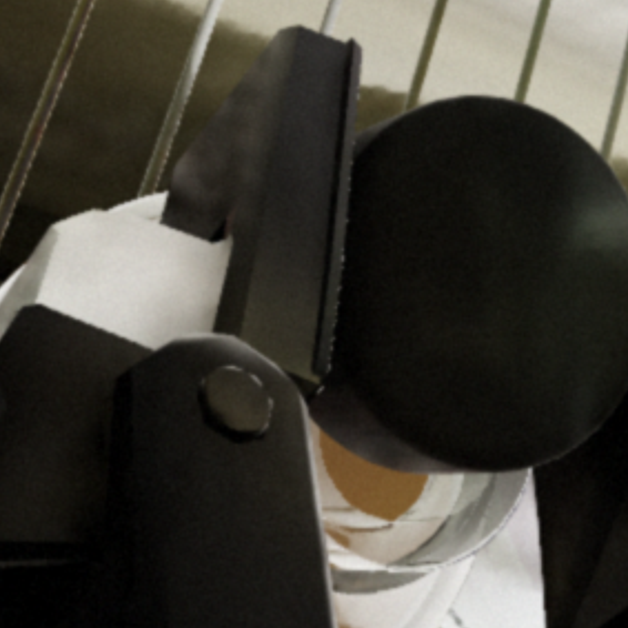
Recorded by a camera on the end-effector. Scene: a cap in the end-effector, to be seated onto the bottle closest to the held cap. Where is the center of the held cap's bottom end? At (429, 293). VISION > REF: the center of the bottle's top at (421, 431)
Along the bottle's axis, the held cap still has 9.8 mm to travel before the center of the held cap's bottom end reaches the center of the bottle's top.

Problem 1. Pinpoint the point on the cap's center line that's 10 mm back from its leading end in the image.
(486, 281)

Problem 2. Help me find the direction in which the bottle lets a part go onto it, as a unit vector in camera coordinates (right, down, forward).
[-0.45, 0.21, 0.87]

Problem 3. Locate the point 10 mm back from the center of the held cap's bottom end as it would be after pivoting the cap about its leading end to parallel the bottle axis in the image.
(480, 278)

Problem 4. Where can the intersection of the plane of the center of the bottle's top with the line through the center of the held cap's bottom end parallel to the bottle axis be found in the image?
(386, 306)

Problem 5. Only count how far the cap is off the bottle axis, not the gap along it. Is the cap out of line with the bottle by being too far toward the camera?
Yes

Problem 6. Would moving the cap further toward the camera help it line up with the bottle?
No

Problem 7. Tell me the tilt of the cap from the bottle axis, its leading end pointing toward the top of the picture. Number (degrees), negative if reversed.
+2

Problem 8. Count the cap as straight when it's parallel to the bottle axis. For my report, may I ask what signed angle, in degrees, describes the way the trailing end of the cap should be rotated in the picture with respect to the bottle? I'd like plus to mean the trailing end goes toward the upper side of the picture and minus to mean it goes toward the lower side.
+2°

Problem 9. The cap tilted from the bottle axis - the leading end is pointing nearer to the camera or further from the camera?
nearer

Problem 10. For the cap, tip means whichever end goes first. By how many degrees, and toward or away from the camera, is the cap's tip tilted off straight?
3 degrees, toward the camera.
